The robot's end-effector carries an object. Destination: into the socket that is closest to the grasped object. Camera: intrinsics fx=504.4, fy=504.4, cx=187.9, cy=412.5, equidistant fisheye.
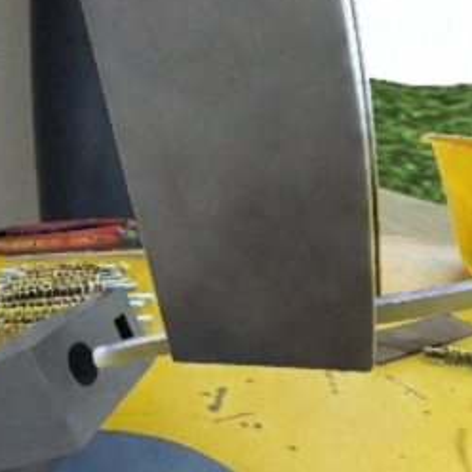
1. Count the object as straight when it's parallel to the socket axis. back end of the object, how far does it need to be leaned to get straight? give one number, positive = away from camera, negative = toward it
+5°
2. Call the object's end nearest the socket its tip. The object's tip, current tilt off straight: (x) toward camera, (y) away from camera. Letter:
y
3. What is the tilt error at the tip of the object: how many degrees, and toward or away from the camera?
5° away from the camera
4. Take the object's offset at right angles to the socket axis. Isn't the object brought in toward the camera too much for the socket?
Yes
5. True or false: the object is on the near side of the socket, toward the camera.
True
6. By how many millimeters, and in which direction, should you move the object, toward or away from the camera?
2.8 mm away from the camera
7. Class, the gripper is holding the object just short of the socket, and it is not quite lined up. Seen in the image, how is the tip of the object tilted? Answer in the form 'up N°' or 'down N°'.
up 6°
